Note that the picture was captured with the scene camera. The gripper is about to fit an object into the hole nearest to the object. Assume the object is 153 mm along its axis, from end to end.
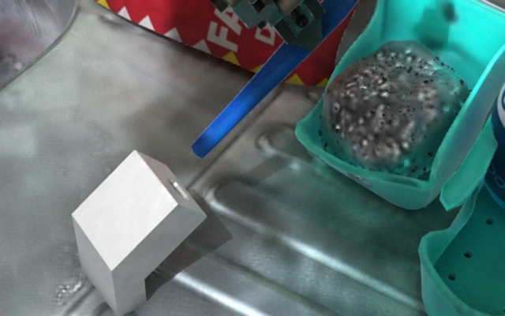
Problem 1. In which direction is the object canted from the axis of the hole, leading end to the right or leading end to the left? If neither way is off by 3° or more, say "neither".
neither
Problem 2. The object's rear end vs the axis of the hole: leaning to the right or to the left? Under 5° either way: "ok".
ok
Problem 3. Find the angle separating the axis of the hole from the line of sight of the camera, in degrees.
77.8°
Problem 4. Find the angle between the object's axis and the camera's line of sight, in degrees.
74.4°
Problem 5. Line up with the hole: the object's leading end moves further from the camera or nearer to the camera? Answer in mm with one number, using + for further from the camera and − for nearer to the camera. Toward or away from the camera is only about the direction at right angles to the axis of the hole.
-2.0
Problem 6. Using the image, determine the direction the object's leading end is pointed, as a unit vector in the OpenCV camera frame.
[-0.68, 0.70, 0.23]
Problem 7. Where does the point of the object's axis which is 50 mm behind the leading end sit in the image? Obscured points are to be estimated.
[268, 76]
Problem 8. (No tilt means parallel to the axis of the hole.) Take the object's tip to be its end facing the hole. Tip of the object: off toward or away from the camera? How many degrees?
Away, 5.9°
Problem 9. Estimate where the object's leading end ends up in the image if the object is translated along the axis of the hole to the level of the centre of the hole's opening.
[170, 179]
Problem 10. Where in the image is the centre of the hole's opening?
[177, 187]
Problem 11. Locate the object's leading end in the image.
[195, 153]
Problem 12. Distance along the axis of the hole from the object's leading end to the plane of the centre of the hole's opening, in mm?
17.2 mm
